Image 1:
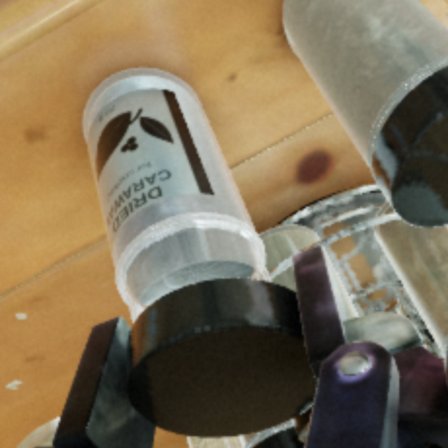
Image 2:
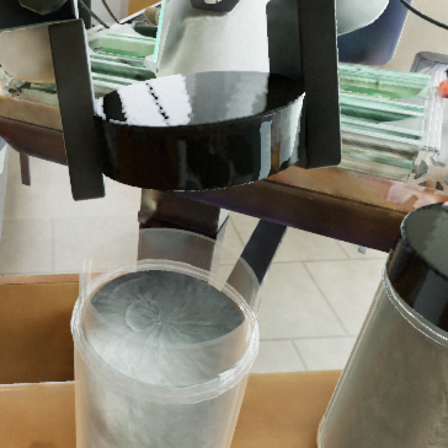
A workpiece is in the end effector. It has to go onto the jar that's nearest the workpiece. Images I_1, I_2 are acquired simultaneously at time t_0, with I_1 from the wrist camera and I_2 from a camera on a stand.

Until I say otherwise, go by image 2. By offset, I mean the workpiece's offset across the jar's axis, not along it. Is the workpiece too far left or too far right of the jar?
right
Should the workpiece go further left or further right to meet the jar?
left
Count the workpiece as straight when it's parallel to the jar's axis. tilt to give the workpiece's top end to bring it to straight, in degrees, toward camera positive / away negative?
+6°
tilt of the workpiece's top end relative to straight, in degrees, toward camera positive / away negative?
-6°
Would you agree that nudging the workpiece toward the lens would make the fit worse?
No
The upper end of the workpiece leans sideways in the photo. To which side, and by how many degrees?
Left, 9°
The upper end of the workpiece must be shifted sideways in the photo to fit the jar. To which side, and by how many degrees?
Right, 9°
